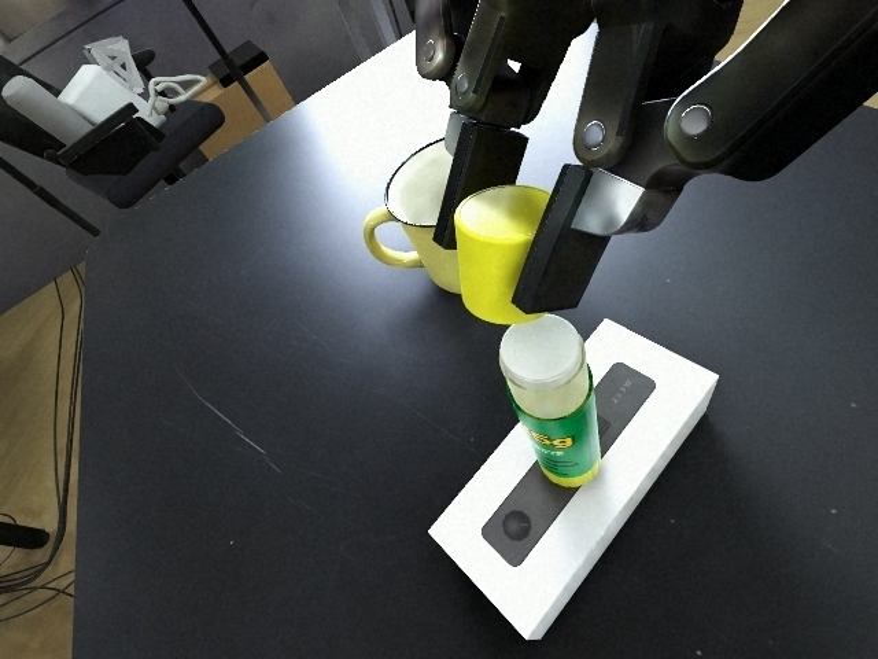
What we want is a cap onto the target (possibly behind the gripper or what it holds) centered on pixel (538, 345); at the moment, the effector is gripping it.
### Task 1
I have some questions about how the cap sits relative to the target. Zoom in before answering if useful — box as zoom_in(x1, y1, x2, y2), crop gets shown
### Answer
zoom_in(410, 190, 650, 430)
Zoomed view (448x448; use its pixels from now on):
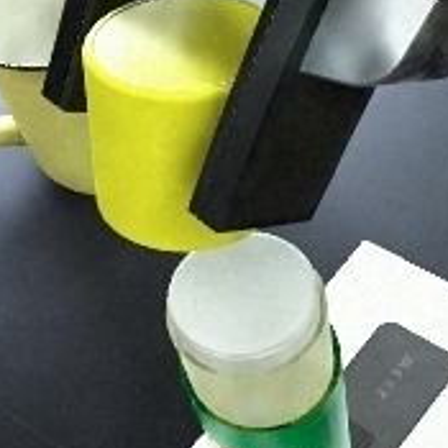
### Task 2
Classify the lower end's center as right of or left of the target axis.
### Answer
left
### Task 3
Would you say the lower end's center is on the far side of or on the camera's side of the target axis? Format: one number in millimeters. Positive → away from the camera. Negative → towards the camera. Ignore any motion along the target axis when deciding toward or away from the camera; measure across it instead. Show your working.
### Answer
Lower end at x=185, y=190, target at x=240, y=291
Gap along the axis ≈ 9.0 mm
Pushed straight on, it lands at x=195, y=220
Its miss has a component of 79.9 px away from the camera
Scale that way ≈ 4.81 px/mm
Offset = 79.9 / 4.81 = 16.6 mm
So: 16.6
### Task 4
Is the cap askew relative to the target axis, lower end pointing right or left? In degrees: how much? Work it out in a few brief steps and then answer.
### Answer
Lower end at x=185, y=190
20 mm back along its center line: x=184, y=90
If it were straight, that would be at x=160, y=111
The difference has a component of 29.0 px right
At about 6.69 px/mm, that's 29.0 / 6.69 = 4.3 mm
Its top leans asin(4.3 / 20) = 12° that way, so its lower end points left
So: left, 12°
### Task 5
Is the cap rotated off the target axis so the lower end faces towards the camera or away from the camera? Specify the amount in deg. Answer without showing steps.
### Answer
towards, 10°
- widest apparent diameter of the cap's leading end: 181 px
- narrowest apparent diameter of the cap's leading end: 115 px
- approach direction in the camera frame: [0.31, 0.53, 0.78]
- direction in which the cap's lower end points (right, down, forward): [0.12, 0.71, 0.69]
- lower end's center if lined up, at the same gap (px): x=232, y=262
